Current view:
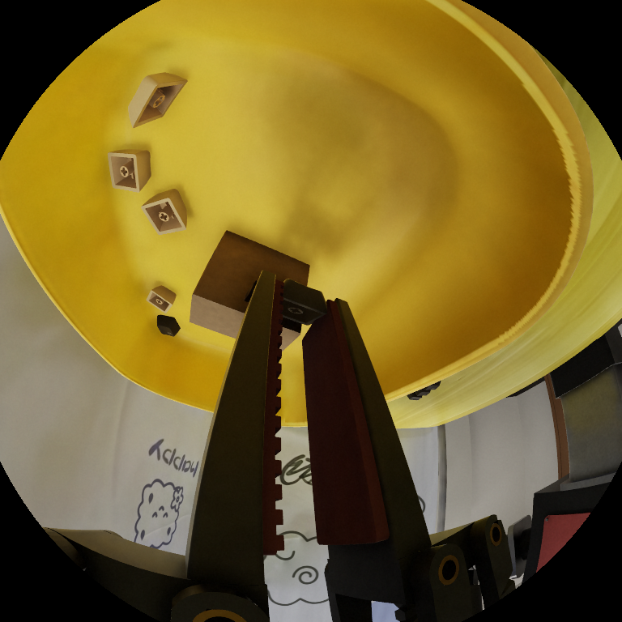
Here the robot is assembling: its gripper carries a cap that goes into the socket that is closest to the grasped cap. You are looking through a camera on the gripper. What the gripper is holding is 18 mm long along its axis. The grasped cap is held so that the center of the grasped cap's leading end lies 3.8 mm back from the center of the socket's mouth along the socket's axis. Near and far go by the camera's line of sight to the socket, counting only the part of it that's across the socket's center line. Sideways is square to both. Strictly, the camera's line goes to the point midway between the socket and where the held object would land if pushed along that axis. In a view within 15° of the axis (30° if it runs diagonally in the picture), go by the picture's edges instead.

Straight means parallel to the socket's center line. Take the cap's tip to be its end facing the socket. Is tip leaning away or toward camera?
away
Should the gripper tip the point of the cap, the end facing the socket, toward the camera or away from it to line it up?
Toward the camera
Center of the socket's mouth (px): (269, 297)
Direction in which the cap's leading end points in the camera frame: [-0.40, 0.22, 0.89]
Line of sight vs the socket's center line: 38 degrees
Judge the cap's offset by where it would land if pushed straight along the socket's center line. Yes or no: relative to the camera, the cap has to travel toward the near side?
No
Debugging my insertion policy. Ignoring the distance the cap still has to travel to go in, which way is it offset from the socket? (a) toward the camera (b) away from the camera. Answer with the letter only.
a
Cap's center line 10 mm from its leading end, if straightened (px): (300, 292)
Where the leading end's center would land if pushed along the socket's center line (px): (285, 311)
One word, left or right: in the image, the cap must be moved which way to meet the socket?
left
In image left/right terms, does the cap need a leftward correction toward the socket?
Yes
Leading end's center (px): (289, 306)
